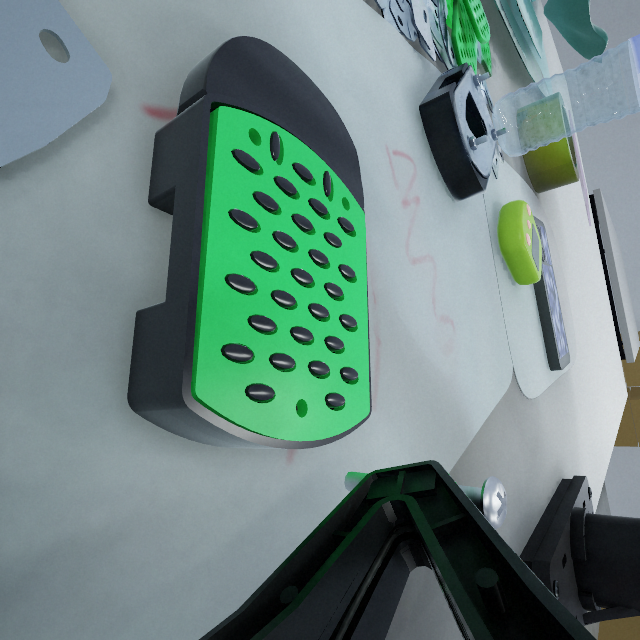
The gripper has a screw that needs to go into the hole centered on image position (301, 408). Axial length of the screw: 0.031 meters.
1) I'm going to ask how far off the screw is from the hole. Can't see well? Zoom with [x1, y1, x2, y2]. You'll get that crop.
[210, 350, 440, 580]
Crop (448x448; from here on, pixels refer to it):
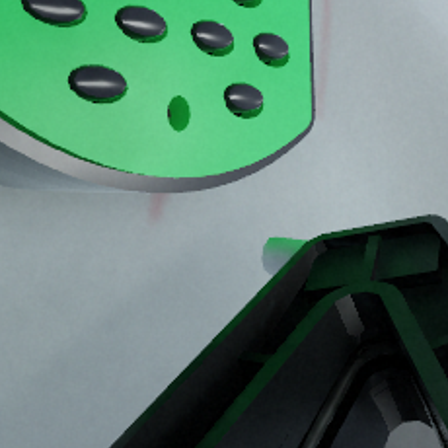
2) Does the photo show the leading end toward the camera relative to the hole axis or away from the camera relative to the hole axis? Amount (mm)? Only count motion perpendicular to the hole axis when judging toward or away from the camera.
Toward, 1.2 mm
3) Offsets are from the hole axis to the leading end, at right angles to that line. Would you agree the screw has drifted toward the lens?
Yes
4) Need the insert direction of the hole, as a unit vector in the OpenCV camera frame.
[-0.79, 0.16, 0.59]
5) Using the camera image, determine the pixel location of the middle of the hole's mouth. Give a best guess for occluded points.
[179, 113]
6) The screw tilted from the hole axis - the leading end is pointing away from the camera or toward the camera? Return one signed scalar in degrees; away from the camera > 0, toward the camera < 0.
5.1
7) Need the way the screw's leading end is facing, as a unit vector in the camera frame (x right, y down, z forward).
[-0.73, 0.13, 0.67]
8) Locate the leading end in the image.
[273, 255]
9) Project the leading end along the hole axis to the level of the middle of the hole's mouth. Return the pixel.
[170, 248]
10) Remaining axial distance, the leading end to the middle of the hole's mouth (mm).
14.3 mm
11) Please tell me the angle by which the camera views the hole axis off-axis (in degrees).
50.0°
